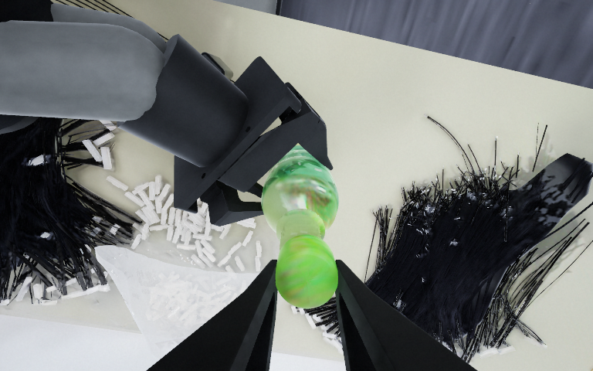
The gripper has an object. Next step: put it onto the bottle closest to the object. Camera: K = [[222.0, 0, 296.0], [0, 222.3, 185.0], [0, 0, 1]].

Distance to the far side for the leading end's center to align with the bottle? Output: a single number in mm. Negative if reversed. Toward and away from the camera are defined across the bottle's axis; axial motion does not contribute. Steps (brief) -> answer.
Leading end at (305, 260), bottle at (301, 248)
Gap along the axis ≈ 6.3 mm
Pushed straight on, it lands at (305, 253)
Its miss has a component of 4.2 px to the far side
Scale that way ≈ 1.45 px/mm
Offset = 4.2 / 1.45 = 2.9 mm
Answer: -2.9
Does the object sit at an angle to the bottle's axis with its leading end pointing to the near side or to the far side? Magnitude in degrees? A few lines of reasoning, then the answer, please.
Leading end at (305, 260)
10 mm back along its center line: (306, 269)
If it were straight, that would be at (306, 274)
The difference has a component of 4.1 px to the near side
At about 1.58 px/mm, that's 4.1 / 1.58 = 2.6 mm
Its back end leans asin(2.6 / 10) = 15° that way, so its leading end points to the far side
Answer: 15° to the far side
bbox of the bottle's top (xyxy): [279, 230, 322, 265]
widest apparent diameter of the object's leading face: 56 px
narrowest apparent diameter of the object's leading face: 53 px
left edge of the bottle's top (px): (279, 249)
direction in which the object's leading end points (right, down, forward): [0.02, -0.12, 0.99]
